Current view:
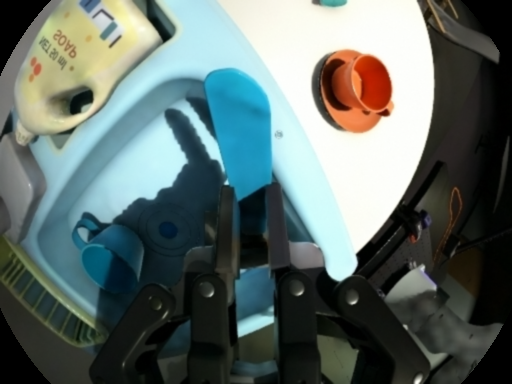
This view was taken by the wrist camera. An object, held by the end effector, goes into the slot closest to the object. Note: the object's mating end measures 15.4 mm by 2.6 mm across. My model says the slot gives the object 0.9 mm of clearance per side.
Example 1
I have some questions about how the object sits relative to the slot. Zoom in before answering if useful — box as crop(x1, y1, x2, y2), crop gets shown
crop(210, 160, 320, 270)
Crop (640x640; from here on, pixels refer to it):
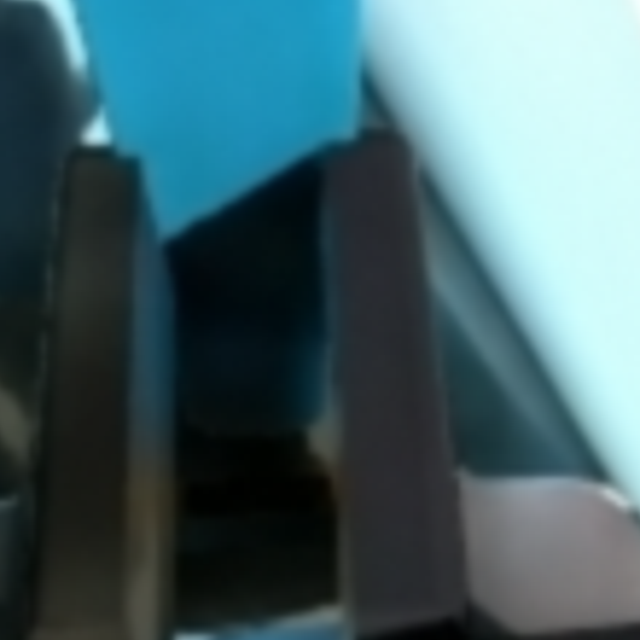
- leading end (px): [259, 426]
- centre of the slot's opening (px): [259, 495]
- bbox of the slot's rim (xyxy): [181, 472, 336, 518]
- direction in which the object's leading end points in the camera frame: [0.05, 0.56, 0.83]
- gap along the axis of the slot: 2.4 mm
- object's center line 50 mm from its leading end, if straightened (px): [349, 135]
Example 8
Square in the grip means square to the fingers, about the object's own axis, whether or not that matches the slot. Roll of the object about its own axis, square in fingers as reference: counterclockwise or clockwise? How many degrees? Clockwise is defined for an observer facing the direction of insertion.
counterclockwise, 1.0°
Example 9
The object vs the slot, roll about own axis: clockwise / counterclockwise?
clockwise
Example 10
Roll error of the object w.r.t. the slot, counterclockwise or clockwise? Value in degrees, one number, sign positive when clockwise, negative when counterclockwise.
5.3
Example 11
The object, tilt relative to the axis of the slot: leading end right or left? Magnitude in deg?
right, 9.3°
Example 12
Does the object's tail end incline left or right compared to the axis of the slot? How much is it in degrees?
left, 9.3°
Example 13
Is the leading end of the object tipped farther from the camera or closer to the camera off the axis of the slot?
farther
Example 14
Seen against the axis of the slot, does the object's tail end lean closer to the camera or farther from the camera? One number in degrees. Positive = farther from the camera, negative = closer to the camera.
-8.9
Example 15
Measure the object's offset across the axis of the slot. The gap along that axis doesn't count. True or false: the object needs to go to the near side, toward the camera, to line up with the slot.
True
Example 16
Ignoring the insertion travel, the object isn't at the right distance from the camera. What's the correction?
Bring it closer to the camera.
